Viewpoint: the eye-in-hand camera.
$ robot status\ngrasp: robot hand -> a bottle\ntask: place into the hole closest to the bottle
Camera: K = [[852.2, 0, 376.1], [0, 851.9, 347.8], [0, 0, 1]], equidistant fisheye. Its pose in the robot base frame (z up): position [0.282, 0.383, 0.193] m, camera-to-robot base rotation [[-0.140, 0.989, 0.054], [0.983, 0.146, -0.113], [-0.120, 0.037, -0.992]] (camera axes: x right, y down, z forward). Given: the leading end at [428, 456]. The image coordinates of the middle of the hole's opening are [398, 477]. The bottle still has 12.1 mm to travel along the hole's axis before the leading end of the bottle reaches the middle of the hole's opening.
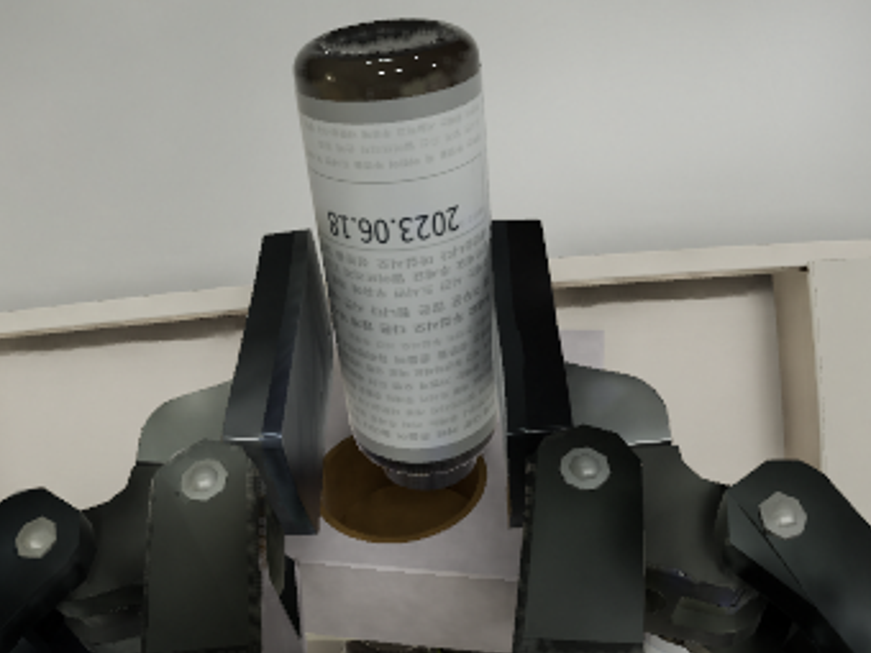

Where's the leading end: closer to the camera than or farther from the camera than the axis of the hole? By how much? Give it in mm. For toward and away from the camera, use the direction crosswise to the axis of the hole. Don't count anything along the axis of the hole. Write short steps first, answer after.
Leading end at [428, 456], hole at [398, 477]
Gap along the axis ≈ 12.1 mm
Pushed straight in, it lands at [435, 506]
Its miss has a component of 34.1 px closer to the camera
Scale that way ≈ 3.92 px/mm
Offset = 34.1 / 3.92 = 8.7 mm
Answer: closer, 8.7 mm
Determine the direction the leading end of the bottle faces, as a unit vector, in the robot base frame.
[0.82, 0.17, -0.55]
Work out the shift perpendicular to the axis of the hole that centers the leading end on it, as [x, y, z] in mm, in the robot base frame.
[-2.8, -7.5, -6.7]
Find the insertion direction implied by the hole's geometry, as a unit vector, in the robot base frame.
[0.82, 0.18, -0.55]
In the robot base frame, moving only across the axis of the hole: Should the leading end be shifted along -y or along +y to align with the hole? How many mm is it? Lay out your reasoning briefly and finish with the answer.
Move right ≈ -5.7 mm, along [-0.28, 0.95, -0.10]
Move farther from the camera ≈ 8.7 mm, along [-0.50, -0.24, -0.83]
y: -5.7 × 0.95 + 8.7 × -0.24 = -7.5 mm
Answer: -y, 7.5 mm
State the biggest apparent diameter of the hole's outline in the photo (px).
160 px
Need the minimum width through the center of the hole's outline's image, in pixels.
110 px
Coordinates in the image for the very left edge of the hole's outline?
[319, 488]
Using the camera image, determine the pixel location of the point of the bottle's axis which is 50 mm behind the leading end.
[398, 174]
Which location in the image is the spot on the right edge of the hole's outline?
[478, 465]
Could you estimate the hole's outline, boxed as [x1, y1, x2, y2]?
[319, 425, 478, 537]
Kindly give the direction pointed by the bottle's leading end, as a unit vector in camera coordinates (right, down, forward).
[0.11, 0.82, 0.57]
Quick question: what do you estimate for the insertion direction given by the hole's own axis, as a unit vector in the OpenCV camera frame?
[0.13, 0.81, 0.57]
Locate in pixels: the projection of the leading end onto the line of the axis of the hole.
[390, 427]
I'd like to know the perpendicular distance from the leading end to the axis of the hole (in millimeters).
10.4 mm
